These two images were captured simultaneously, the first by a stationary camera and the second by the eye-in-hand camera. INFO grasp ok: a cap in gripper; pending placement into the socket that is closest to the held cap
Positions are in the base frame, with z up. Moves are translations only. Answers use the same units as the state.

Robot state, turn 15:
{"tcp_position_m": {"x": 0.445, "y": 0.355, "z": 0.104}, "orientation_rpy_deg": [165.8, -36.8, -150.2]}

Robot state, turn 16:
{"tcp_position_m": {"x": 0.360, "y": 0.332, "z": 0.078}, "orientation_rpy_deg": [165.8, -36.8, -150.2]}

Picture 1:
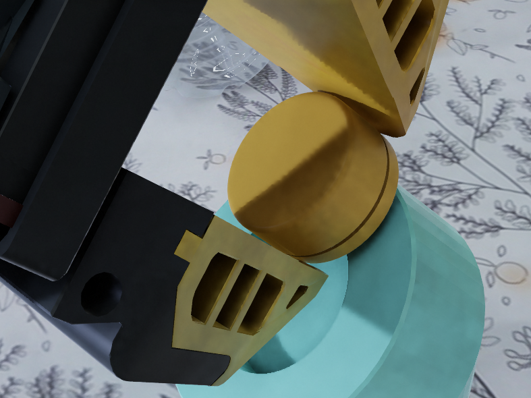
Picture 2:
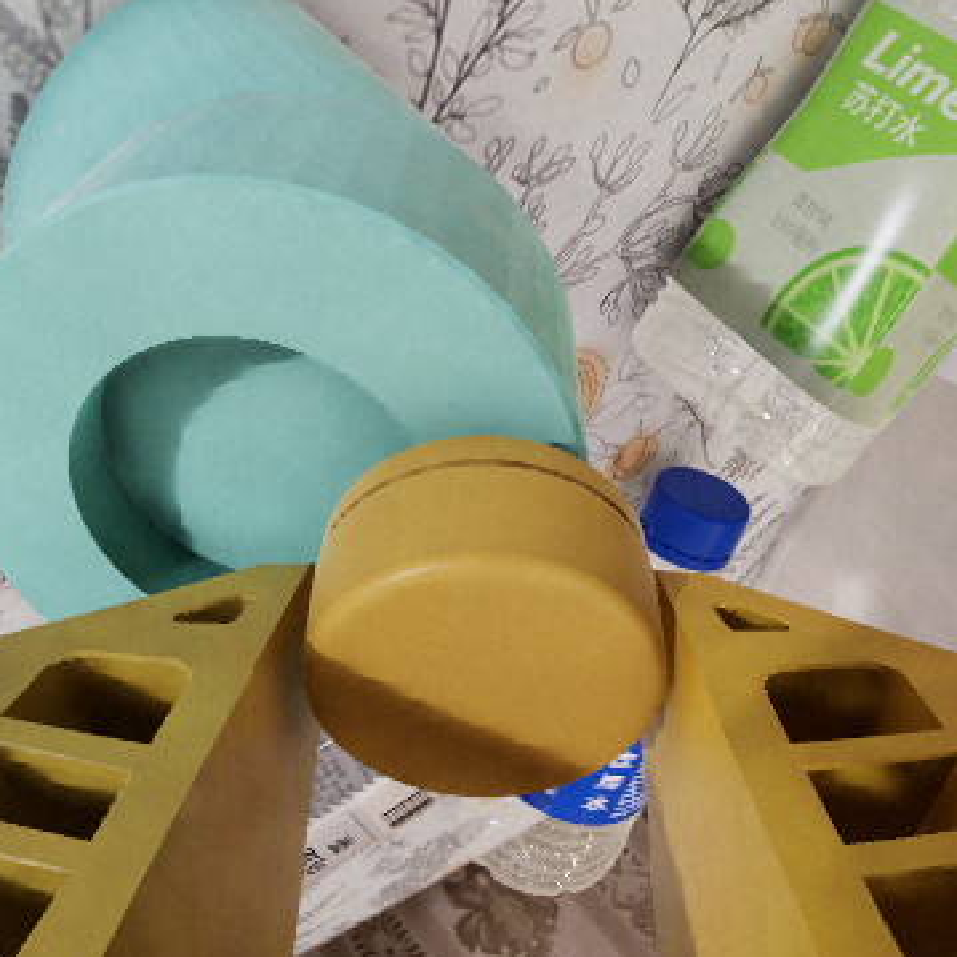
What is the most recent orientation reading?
[165.8, -36.8, -150.2]
